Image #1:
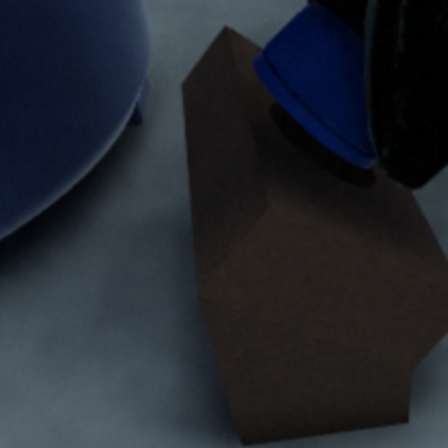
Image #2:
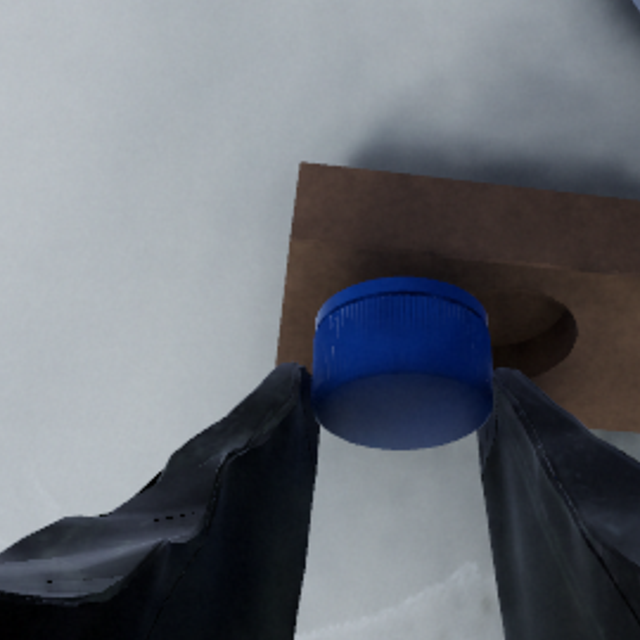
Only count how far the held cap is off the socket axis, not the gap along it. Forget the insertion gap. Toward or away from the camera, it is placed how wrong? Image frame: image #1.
Too much toward the camera
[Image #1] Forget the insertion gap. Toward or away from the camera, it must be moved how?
Away from the camera
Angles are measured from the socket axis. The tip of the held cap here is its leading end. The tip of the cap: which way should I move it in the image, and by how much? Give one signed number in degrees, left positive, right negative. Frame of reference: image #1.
-6°
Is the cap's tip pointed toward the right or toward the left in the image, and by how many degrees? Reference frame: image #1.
Toward the left, 6°
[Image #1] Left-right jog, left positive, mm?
-5.7 mm
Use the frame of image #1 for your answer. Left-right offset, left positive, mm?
5.7 mm
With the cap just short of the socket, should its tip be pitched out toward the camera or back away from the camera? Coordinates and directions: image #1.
Back away from the camera
